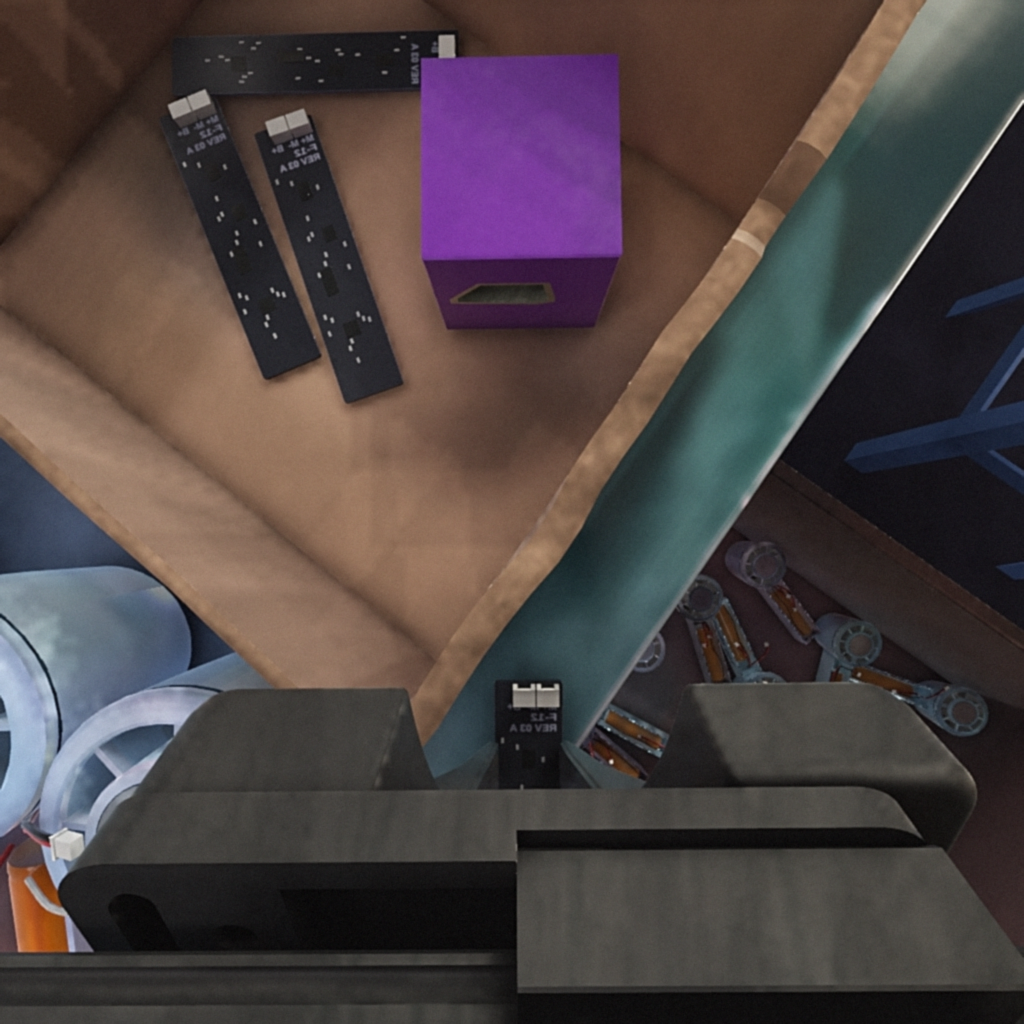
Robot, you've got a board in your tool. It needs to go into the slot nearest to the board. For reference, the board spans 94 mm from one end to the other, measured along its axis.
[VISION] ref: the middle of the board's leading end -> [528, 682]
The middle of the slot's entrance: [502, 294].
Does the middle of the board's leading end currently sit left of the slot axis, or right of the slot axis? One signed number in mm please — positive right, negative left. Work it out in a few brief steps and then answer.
Leading end at [528, 682], slot at [502, 294]
Gap along the axis ≈ 108.0 mm
Pushed straight in, it lands at [524, 310]
Its miss has a component of 21.8 px right
Scale that way ≈ 3.51 px/mm
Offset = 21.8 / 3.51 = 6.2 mm
So: +6.2
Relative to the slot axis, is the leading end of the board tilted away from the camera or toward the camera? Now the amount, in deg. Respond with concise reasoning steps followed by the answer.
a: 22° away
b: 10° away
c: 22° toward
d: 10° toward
If it were straight, the board would be seen about 106° from end-on
It's seen about 116° from end-on
Its tail end leans 116 - 106 = 10° away from the camera, so its leading end points toward the camera
So: d
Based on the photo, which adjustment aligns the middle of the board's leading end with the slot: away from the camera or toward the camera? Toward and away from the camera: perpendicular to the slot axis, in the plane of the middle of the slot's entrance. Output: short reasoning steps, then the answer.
Leading end at [528, 682], slot at [502, 294]
Gap along the axis ≈ 108.0 mm
Pushed straight in, it lands at [524, 310]
Its miss has a component of 16.3 px away from the camera
Scale that way ≈ 1.6 px/mm
Offset = 16.3 / 1.6 = 10.2 mm
So: Toward
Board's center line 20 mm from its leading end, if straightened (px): [529, 754]
